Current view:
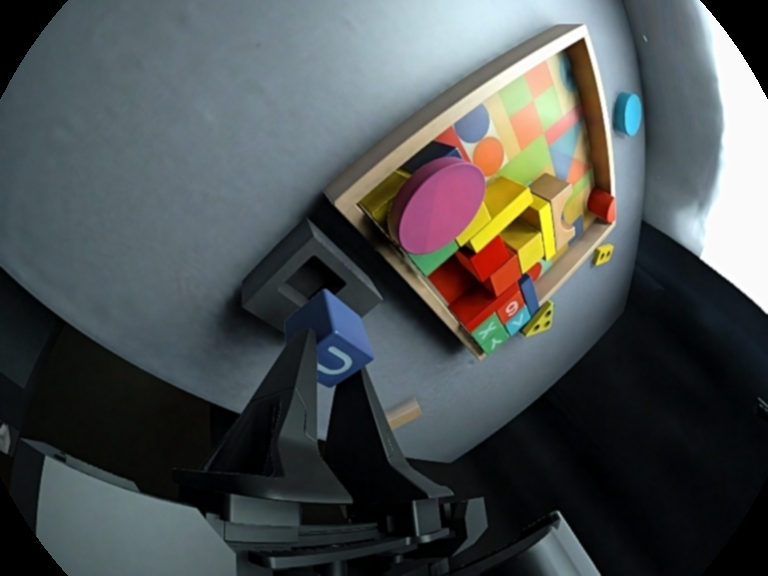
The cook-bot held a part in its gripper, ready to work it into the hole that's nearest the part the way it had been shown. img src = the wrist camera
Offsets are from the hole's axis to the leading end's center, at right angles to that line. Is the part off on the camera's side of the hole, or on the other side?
the other side

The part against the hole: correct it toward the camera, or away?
toward the camera

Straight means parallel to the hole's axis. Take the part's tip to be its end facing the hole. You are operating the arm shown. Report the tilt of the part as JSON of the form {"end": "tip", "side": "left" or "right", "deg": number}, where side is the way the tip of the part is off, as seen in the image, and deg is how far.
{"end": "tip", "side": "right", "deg": 5}

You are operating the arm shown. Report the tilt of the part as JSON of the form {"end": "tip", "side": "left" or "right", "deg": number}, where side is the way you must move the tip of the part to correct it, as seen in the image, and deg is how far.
{"end": "tip", "side": "left", "deg": 5}
